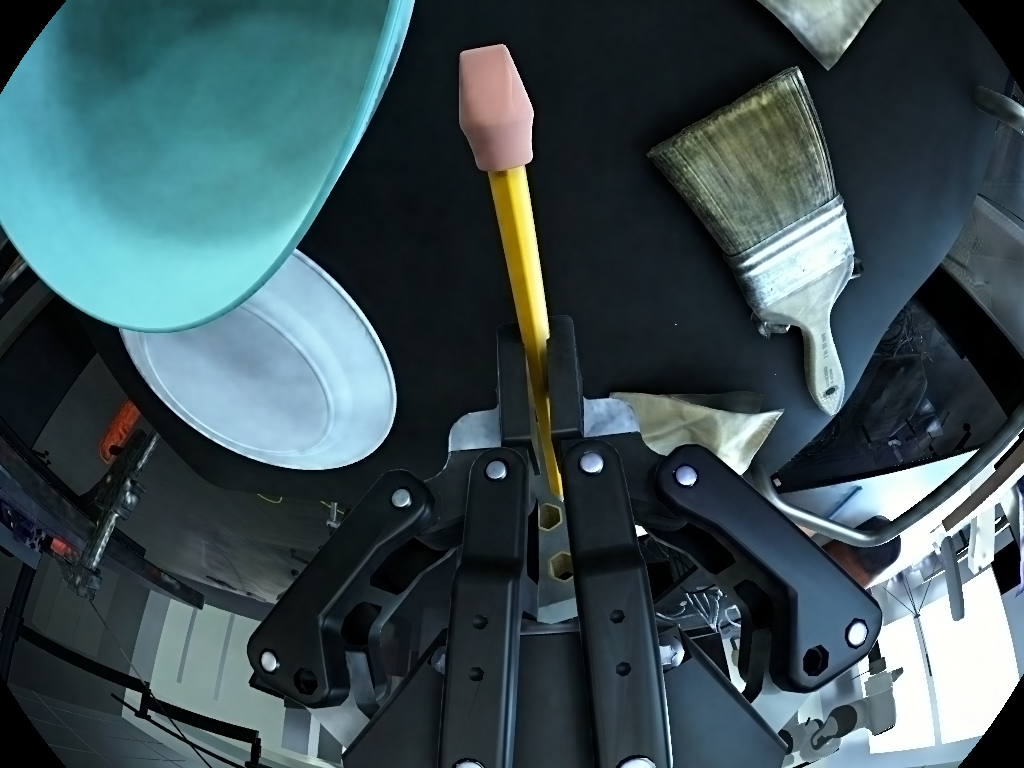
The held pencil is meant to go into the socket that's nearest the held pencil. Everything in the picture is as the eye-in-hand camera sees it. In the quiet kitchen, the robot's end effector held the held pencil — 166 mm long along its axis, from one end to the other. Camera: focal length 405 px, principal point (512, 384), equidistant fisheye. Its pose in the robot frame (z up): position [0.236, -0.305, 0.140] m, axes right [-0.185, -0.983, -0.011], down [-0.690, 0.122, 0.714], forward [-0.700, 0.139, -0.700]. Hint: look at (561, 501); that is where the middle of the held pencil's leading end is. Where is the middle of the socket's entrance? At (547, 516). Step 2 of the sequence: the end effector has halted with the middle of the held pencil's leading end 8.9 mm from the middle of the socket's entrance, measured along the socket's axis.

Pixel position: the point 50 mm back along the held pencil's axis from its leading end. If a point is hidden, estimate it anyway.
(552, 440)

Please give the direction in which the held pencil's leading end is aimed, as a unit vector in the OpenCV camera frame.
[0.16, 0.66, 0.73]

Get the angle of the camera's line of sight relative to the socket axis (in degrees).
26°

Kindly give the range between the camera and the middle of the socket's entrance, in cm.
19.0 cm

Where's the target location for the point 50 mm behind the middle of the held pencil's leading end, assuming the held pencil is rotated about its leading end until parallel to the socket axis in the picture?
(548, 435)

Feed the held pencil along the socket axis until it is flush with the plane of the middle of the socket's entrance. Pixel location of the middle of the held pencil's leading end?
(562, 510)

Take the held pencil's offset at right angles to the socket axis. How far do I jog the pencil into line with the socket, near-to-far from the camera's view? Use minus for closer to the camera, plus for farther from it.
-1.6 mm

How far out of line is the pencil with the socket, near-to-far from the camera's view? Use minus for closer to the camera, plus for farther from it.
+1.6 mm

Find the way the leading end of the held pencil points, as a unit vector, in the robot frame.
[-1.00, 0.02, -0.04]

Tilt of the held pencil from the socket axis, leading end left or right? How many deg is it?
left, 1°

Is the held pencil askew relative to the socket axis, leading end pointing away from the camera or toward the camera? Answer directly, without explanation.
away

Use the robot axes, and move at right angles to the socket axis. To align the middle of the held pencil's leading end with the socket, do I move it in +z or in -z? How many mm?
+z, 2.7 mm

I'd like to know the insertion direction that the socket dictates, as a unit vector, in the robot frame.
[-1.00, 0.00, 0.00]

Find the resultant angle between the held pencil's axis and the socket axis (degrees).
3°
